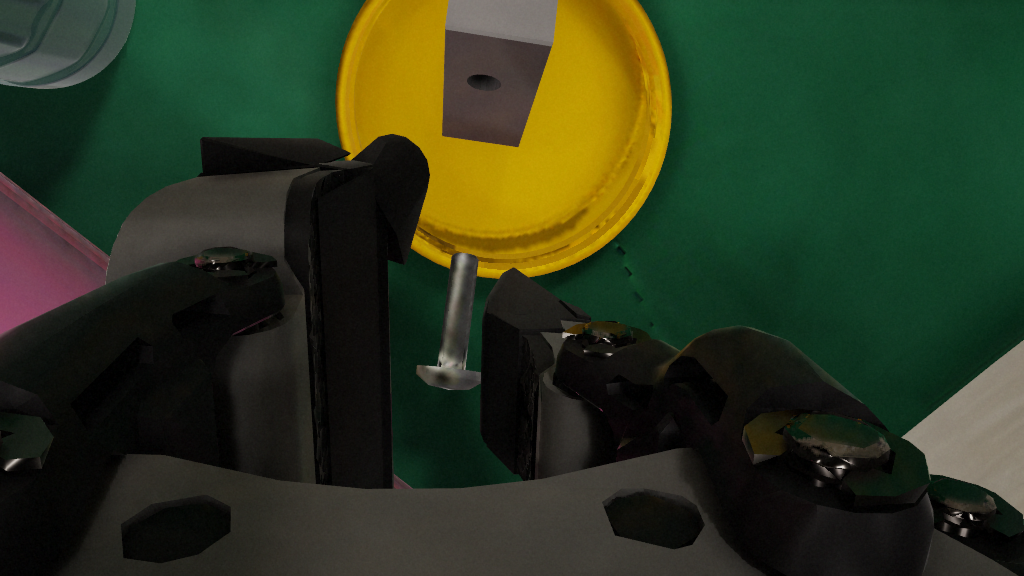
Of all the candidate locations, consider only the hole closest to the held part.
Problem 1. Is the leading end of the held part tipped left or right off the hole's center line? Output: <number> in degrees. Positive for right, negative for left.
0
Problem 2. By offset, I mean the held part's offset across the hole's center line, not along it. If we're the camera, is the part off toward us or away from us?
toward us
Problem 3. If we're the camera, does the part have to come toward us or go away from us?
away from us
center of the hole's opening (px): x=484, y=82
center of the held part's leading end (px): x=465, y=255
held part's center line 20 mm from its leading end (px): x=450, y=370
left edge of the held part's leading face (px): x=451, y=253
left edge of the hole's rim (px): x=466, y=80
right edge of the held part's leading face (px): x=479, y=257
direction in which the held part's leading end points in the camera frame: [0.11, -0.98, 0.16]
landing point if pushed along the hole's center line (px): x=487, y=79
